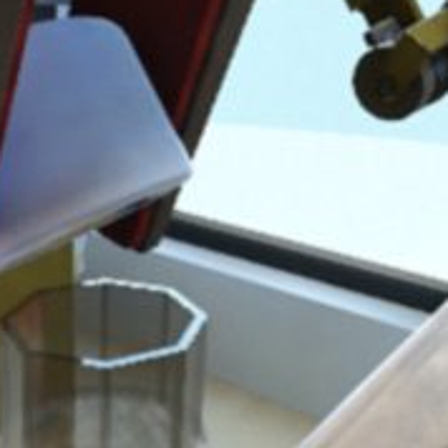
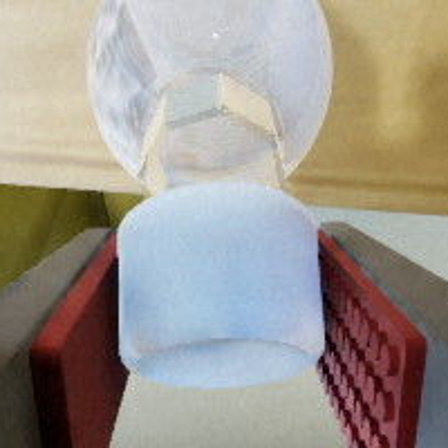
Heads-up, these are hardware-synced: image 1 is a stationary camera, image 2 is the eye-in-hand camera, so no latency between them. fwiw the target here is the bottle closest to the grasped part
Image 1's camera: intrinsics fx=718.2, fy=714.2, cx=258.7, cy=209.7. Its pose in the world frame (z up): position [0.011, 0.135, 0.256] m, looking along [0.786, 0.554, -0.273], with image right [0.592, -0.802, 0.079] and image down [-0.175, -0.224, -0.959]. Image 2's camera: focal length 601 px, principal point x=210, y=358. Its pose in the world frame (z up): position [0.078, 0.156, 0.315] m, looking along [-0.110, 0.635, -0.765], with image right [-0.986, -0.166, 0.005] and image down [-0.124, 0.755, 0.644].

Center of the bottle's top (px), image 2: x=214, y=184
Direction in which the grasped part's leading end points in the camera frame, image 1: [0.43, 0.90, 0.03]
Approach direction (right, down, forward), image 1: [-0.08, 0.96, 0.27]
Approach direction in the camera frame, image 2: [0.00, -0.64, 0.76]
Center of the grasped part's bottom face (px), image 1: x=84, y=230
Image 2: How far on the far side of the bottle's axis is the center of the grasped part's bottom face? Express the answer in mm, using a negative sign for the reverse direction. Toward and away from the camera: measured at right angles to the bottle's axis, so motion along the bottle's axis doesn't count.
+3.3
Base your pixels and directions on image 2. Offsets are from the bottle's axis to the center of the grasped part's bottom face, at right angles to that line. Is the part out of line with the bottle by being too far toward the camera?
No
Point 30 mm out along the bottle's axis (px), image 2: x=216, y=278
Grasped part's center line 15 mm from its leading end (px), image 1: x=32, y=123
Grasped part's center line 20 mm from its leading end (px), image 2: x=222, y=350
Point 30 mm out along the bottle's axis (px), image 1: x=110, y=85
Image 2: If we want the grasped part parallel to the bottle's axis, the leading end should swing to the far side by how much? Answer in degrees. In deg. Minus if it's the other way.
+33
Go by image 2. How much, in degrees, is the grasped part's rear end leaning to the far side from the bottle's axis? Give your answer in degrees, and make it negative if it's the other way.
+33
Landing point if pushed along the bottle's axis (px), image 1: x=83, y=311
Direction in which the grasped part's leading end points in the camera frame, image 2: [-0.04, -0.96, 0.29]
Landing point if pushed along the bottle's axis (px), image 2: x=215, y=202
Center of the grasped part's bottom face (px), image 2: x=216, y=233
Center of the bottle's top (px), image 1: x=105, y=317
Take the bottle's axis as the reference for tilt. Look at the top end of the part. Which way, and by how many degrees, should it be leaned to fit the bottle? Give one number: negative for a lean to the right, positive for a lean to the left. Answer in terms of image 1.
-26°
